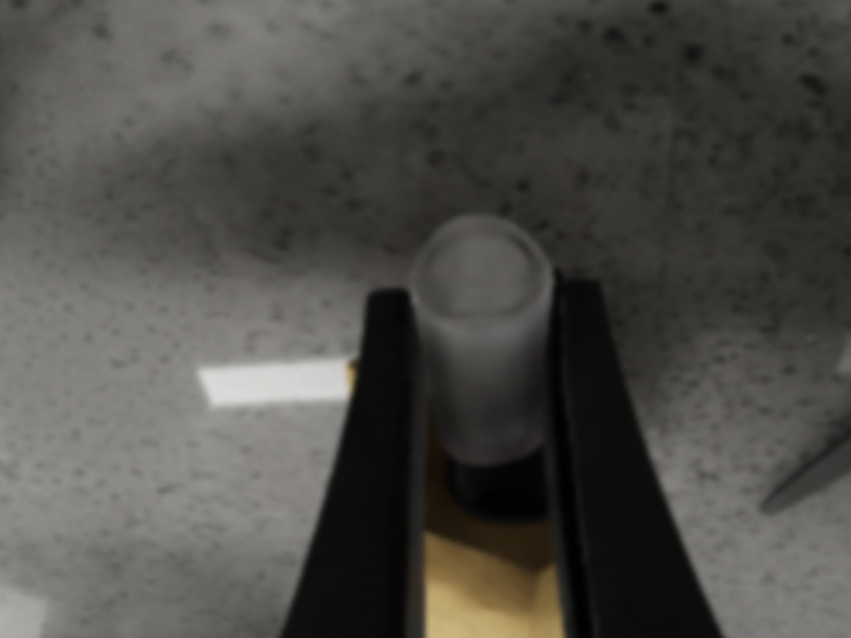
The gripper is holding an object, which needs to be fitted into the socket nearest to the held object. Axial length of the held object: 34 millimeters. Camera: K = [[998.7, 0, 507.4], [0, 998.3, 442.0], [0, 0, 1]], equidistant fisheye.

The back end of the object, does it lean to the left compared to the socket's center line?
Yes
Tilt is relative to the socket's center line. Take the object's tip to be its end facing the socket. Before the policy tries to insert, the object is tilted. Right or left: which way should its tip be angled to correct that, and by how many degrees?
Left, 4 degrees
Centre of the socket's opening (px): [517, 466]
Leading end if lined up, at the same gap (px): [521, 434]
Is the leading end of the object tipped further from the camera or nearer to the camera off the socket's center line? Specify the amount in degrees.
Further, 8°
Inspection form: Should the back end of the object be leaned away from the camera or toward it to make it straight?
The back end should be leaned 8° away from the camera.
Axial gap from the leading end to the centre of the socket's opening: 7.9 mm
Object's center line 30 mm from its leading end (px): [481, 287]
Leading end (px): [491, 419]
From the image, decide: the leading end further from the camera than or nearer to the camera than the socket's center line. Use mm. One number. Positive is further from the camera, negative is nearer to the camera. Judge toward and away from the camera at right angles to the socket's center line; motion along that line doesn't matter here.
2.1
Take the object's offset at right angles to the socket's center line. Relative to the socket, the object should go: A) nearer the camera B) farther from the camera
A
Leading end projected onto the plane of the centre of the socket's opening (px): [488, 452]
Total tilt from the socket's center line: 9°
